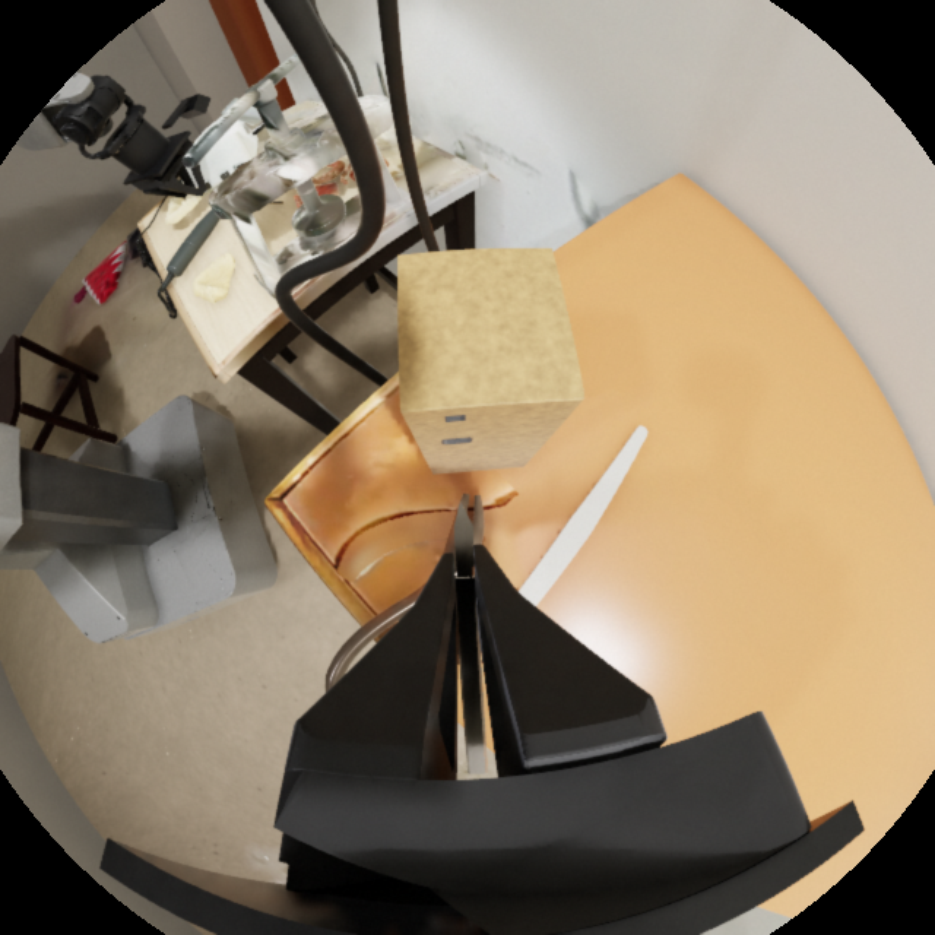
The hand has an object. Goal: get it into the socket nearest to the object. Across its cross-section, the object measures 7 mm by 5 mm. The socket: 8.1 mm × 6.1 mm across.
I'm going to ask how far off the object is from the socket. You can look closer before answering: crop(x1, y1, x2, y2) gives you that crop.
crop(390, 400, 590, 600)
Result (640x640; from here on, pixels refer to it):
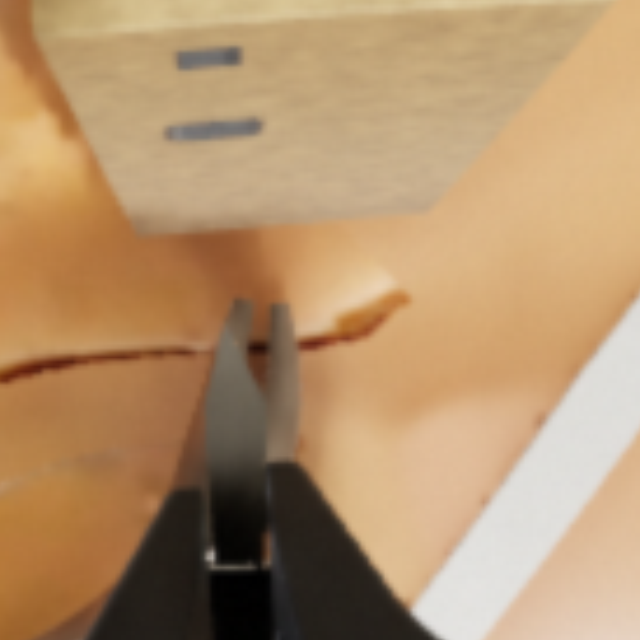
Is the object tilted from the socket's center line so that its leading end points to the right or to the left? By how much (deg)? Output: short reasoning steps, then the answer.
Leading end at (226, 321)
20 mm back along its center line: (238, 524)
If it were straight, that would be at (243, 524)
The difference has a component of 5.2 px to the left
At about 10.25 px/mm, that's 5.2 / 10.25 = 0.5 mm
Its tail end leans asin(0.5 / 20) = 1° that way, so its leading end points to the right
Answer: Right, 1 degree
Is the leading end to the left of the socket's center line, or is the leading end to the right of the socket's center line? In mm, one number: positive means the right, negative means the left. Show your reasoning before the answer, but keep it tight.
Leading end at (226, 321), socket at (214, 130)
Gap along the axis ≈ 17.8 mm
Pushed straight in, it lands at (211, 145)
Its miss has a component of 3.9 px to the left
Scale that way ≈ 10.19 px/mm
Offset = 3.9 / 10.19 = 0.4 mm
Answer: -0.4
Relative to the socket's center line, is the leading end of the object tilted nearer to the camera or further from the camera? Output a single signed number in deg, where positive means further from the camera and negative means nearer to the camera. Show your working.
If it were straight, the object would be seen about 85° from end-on
It's seen about 87° from end-on
Its tail end leans 87 - 85 = 2° further from the camera, so its leading end points nearer to the camera
Answer: -2
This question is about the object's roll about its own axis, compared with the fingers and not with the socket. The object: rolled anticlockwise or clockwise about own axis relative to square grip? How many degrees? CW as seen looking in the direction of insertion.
Unclear from this view: somewhere between 16 degrees clockwise and 15 degrees anticlockwise. I'd look again from closer, or from another side.
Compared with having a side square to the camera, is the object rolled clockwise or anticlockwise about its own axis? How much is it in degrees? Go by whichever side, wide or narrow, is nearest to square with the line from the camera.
Can't tell exactly from this view: somewhere between 5 degrees clockwise and 26 degrees anticlockwise. A closer look or another angle would help.
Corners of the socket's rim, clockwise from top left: (170, 126), (257, 119), (256, 134), (173, 141)
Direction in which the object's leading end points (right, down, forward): [-0.06, -0.99, 0.14]
